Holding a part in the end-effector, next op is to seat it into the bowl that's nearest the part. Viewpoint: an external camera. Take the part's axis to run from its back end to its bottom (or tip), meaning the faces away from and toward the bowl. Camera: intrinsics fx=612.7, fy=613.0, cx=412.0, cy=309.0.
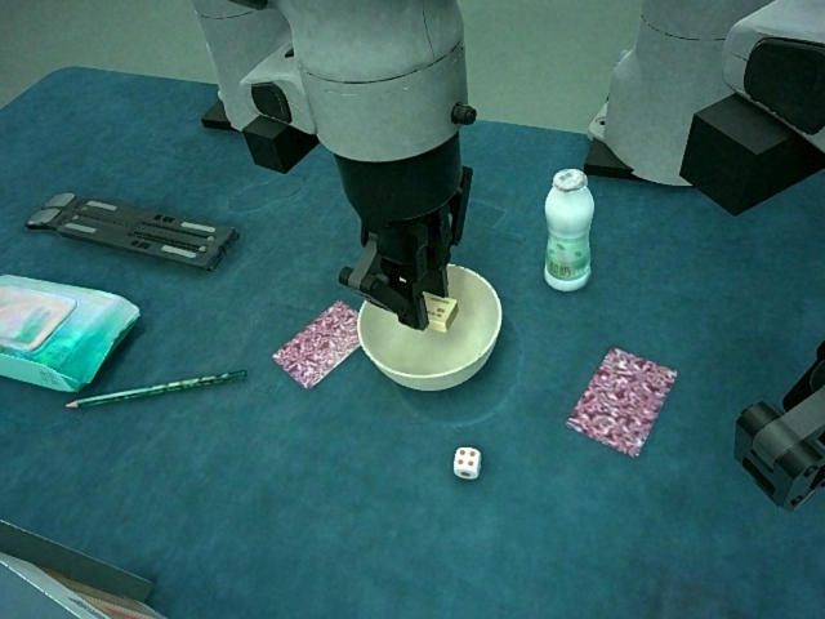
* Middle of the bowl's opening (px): (428, 315)
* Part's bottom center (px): (428, 315)
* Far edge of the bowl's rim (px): (418, 266)
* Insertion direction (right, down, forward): [0.15, 0.63, 0.76]
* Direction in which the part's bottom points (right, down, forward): [0.16, 0.64, 0.75]
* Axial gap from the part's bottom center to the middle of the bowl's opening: 2.2 mm
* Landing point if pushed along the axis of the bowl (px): (429, 317)
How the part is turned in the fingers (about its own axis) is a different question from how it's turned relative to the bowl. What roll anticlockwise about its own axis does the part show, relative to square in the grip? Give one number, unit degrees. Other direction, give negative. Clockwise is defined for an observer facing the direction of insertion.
+6
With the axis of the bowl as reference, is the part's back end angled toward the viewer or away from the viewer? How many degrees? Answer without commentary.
Away, 1°
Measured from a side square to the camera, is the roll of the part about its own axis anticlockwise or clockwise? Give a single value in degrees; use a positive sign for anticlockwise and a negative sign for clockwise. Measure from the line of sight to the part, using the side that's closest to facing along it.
-35
